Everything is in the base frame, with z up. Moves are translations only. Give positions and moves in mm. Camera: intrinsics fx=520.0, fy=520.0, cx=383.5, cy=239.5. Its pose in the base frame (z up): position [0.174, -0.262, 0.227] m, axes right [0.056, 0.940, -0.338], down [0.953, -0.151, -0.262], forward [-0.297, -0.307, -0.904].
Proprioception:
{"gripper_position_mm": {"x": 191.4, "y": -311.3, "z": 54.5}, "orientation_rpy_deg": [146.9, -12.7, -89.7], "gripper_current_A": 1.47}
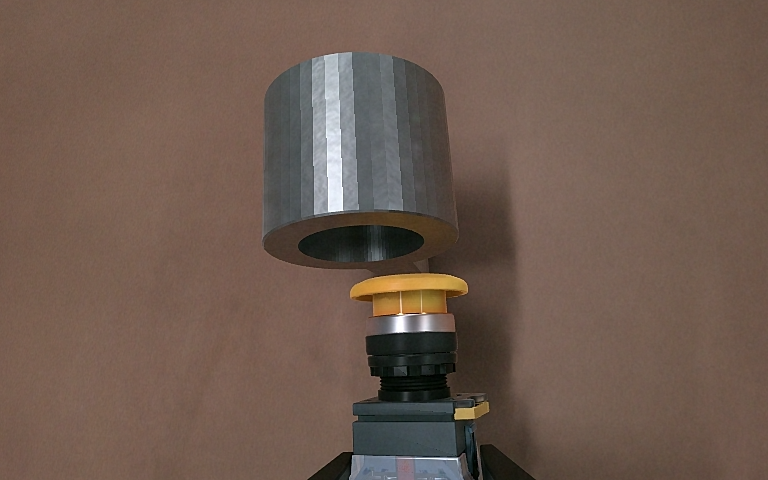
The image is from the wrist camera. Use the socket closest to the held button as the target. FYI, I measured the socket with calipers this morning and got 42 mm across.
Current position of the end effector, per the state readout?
{"x": 191.4, "y": -311.3, "z": 54.5}
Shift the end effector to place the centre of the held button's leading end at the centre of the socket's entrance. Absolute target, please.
{"x": 180.5, "y": -324.2, "z": 63.2}
